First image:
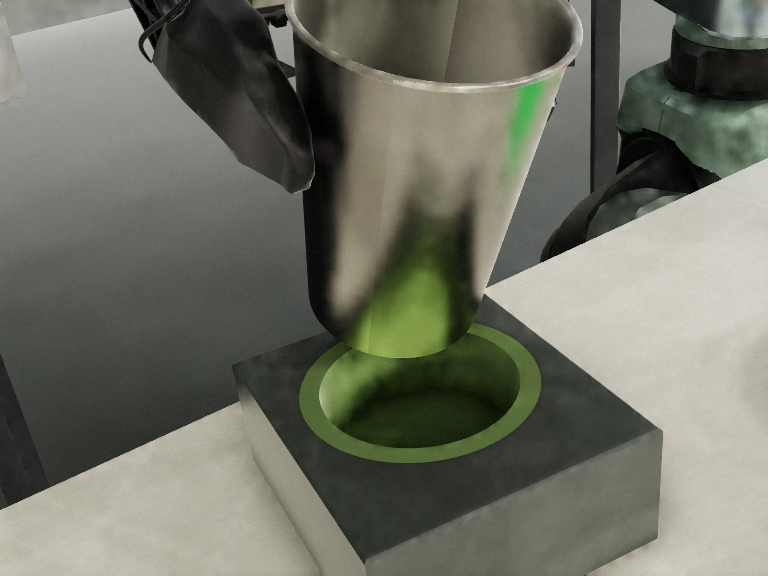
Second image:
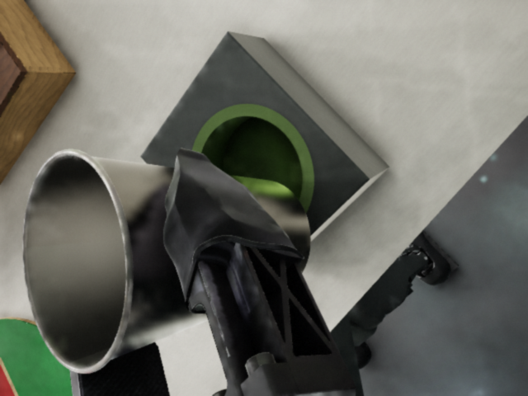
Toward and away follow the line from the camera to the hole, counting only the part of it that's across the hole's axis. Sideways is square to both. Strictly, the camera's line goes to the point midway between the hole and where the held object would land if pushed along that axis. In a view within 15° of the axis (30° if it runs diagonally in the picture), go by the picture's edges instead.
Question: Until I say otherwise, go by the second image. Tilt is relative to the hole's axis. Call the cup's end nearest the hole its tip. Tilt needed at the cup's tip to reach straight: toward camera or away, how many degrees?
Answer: Away, 10°
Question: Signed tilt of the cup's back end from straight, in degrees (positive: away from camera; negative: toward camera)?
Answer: +10°
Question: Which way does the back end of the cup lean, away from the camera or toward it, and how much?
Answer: Away from the camera, 10 degrees.
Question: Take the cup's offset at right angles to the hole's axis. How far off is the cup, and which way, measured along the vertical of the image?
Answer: 26 mm toward the bottom
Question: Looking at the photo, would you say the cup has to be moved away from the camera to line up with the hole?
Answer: Yes
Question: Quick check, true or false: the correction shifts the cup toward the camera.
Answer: False
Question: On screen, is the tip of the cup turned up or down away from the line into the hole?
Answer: down
